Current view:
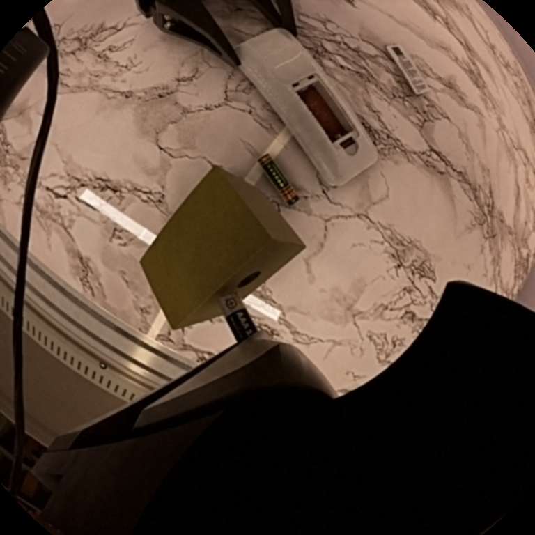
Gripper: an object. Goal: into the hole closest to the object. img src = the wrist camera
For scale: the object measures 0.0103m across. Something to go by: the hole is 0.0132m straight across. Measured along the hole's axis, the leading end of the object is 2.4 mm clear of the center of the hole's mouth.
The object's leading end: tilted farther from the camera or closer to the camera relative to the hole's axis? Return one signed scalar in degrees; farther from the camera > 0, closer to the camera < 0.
4
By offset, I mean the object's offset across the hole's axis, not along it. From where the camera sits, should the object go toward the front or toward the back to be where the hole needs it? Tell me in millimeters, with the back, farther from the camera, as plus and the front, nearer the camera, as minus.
+8 mm
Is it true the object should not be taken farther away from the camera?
No
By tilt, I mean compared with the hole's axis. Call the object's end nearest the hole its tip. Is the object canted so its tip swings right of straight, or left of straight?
Right
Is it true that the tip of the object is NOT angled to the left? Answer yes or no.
yes
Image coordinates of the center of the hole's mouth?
(249, 279)
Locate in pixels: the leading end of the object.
(226, 295)
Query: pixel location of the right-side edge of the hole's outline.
(260, 272)
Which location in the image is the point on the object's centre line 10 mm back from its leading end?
(236, 315)
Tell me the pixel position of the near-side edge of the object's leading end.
(224, 292)
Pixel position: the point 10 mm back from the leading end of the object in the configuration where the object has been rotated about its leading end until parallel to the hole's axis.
(239, 314)
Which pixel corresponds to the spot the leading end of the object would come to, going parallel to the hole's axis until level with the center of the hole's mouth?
(223, 291)
